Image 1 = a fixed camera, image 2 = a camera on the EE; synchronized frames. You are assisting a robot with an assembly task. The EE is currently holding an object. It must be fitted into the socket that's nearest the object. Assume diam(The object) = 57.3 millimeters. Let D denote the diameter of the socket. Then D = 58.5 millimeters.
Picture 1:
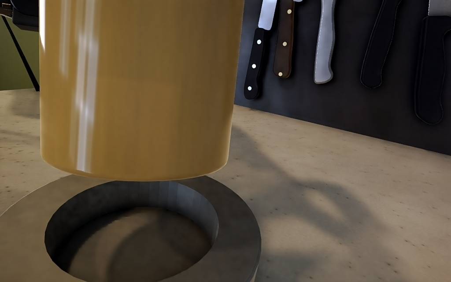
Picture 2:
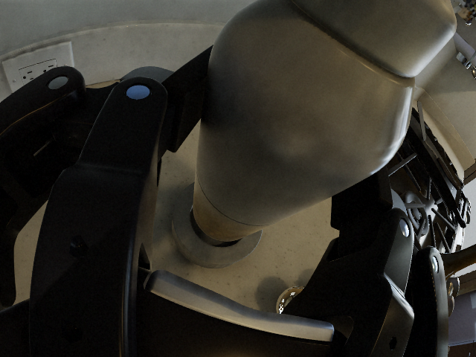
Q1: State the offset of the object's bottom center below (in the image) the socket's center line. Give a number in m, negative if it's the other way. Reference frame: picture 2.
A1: 0.0006
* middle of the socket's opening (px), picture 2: (220, 217)
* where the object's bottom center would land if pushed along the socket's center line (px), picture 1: (141, 215)
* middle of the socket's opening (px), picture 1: (140, 217)
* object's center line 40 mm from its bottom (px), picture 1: (150, 32)
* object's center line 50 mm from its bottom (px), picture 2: (238, 190)
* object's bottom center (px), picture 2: (226, 208)
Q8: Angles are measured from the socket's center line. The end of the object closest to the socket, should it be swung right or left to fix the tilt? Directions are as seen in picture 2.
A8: It should be swung left.
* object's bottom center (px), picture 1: (143, 155)
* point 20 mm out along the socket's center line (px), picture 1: (142, 168)
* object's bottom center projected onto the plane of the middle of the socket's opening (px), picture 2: (219, 218)
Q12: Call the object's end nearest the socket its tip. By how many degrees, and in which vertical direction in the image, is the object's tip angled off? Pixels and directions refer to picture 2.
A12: 10.0° up
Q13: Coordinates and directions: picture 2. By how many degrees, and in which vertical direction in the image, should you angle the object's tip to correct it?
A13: 10.0° down
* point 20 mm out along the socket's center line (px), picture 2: (225, 209)
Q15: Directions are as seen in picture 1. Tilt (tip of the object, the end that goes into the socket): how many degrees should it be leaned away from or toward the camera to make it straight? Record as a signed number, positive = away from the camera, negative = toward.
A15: 11.3°
